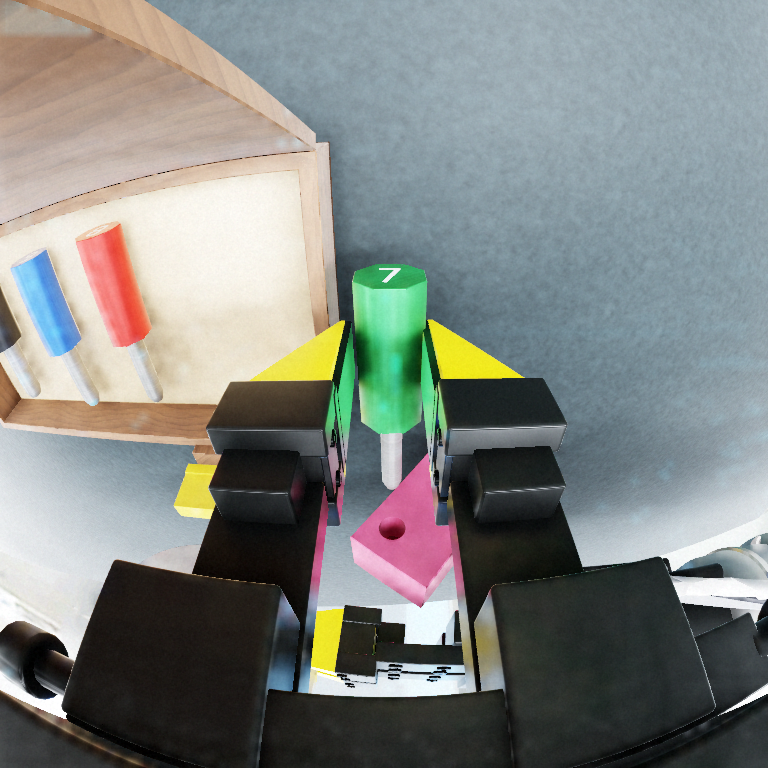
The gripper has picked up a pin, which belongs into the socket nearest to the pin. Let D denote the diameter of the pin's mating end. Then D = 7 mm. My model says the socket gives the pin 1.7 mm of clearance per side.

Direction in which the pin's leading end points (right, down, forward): [0.02, 0.81, 0.59]
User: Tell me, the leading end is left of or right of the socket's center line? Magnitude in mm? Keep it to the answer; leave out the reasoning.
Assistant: 1 mm left
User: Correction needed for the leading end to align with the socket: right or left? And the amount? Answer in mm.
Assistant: 1 mm right
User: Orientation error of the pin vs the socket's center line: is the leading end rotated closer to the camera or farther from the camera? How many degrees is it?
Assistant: 4° closer
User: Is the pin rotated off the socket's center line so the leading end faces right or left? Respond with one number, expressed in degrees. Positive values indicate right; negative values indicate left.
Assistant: 1
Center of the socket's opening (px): (392, 528)
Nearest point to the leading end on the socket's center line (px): (392, 505)
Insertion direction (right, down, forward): [0.00, 0.76, 0.65]
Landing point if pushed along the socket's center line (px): (391, 509)
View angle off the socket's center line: 29°
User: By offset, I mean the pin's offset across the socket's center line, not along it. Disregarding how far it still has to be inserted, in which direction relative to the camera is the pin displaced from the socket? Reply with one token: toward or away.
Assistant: away
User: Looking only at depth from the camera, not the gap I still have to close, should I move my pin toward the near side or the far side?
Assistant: Toward the near side.
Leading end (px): (391, 485)
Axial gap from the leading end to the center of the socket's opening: 17 mm
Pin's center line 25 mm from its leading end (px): (391, 437)
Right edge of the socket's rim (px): (405, 528)
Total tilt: 4°
